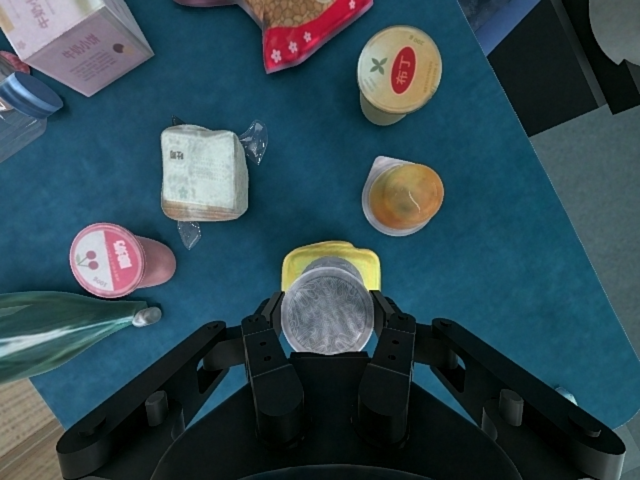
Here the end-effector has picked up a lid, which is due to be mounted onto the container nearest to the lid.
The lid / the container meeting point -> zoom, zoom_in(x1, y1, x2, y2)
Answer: zoom_in(250, 220, 430, 400)
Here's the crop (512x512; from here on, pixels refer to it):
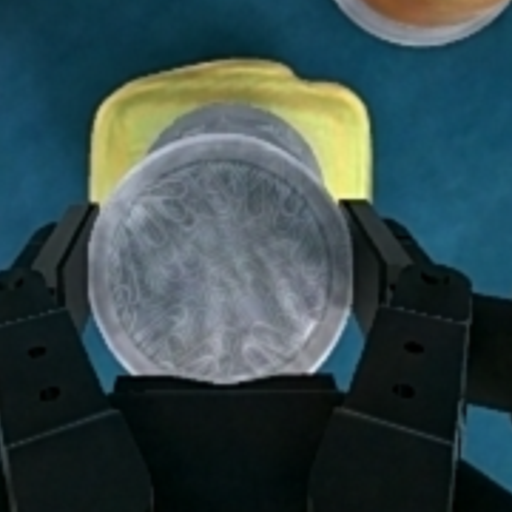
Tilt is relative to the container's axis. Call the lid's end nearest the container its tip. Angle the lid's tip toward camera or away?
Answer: toward
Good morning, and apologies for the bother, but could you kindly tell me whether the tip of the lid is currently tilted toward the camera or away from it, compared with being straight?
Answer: Away
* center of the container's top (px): (231, 206)
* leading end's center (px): (219, 259)
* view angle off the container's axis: 19°
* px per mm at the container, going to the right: 3.2
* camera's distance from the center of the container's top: 18.9 cm
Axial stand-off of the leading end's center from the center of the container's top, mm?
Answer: Can't tell exactly from this far: about 23 to 43 mm. A closer look would settle it.
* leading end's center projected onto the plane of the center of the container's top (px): (218, 205)
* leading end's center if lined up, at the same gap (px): (236, 259)
